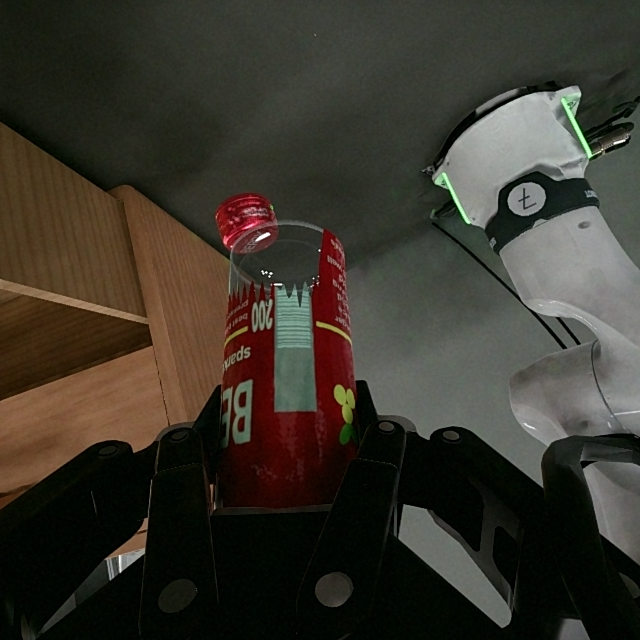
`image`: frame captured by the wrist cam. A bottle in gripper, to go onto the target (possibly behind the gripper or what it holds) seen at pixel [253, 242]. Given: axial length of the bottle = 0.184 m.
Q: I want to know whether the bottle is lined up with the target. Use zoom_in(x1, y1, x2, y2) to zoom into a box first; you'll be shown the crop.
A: zoom_in(170, 160, 450, 440)
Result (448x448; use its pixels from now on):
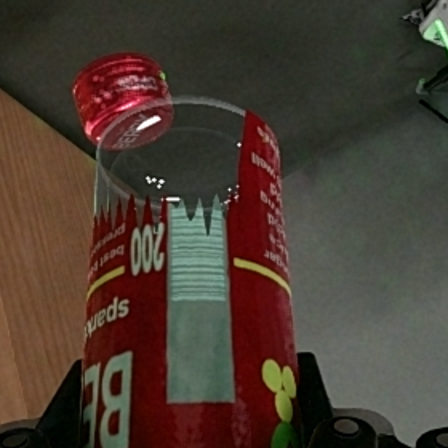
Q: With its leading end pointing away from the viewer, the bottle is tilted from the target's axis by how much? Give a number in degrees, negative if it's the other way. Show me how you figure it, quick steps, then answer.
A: If it were straight, the bottle would be seen about 67° from end-on
It's seen about 50° from end-on
Its tail end leans 67 - 50 = 17° toward the viewer, so its leading end points away from the viewer
Answer: +17
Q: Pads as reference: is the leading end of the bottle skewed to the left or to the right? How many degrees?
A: 1 degree left
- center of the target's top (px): (133, 132)
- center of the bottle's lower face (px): (188, 151)
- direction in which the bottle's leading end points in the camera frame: [-0.05, -0.87, 0.49]
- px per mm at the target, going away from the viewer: 1.5
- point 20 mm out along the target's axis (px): (150, 192)
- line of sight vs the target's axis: 64 degrees
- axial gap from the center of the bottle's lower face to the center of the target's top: 10.1 mm
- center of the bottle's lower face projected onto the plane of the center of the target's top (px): (179, 122)
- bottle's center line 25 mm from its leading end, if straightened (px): (212, 227)
